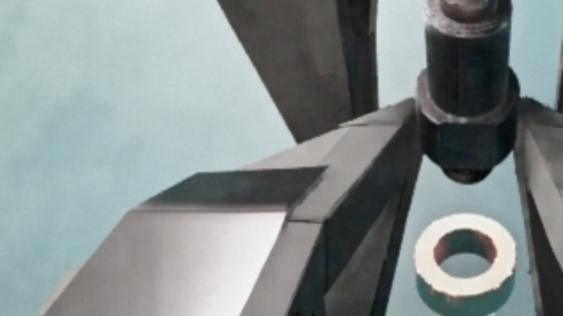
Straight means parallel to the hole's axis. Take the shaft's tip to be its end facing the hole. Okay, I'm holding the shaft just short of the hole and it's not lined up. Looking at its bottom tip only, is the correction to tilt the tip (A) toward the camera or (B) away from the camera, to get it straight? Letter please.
A
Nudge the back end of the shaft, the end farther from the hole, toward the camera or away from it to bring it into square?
Away from it
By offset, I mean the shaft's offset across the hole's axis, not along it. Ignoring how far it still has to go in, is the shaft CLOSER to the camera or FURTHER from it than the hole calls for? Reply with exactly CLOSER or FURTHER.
CLOSER
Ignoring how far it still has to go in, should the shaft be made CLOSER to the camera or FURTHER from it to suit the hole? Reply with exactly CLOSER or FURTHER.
FURTHER
